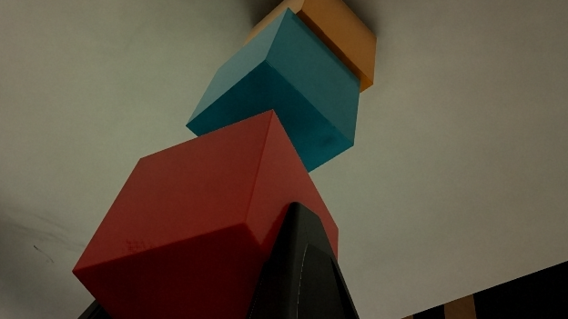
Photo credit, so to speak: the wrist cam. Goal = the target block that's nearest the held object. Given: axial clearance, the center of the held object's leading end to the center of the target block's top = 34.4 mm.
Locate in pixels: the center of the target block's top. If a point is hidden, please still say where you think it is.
(266, 135)

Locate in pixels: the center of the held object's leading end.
(239, 193)

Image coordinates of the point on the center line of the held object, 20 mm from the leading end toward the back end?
(224, 247)

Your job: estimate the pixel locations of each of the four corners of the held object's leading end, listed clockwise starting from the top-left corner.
(139, 158), (273, 108), (338, 228), (212, 261)

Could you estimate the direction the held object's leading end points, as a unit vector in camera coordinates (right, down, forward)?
[0.17, -0.51, 0.84]

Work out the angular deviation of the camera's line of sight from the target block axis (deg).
38.7

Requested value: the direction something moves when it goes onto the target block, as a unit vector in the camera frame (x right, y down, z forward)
[0.24, -0.57, 0.79]

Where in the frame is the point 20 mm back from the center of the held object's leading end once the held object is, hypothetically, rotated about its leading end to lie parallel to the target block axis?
(218, 251)

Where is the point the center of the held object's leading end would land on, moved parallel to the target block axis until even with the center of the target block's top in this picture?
(265, 120)

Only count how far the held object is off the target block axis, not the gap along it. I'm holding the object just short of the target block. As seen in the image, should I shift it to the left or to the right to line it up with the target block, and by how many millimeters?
To the right, 2 mm

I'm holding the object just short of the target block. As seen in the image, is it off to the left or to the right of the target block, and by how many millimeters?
To the left, 2 mm

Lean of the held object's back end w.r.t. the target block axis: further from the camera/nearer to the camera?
Nearer

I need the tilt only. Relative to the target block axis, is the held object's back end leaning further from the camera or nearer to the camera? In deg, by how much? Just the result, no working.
5.5° nearer

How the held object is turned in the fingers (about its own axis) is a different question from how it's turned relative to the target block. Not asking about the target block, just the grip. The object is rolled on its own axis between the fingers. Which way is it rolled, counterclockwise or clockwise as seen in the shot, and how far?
Clockwise, 2.3°

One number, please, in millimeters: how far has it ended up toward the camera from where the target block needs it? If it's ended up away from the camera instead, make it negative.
+6 mm

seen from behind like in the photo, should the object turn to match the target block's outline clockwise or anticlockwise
anticlockwise

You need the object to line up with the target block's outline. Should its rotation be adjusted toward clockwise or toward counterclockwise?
It should be adjusted toward counterclockwise.

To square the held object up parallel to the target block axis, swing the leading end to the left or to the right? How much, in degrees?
2.6° right

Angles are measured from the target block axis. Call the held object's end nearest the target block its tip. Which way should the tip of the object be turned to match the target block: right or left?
Right
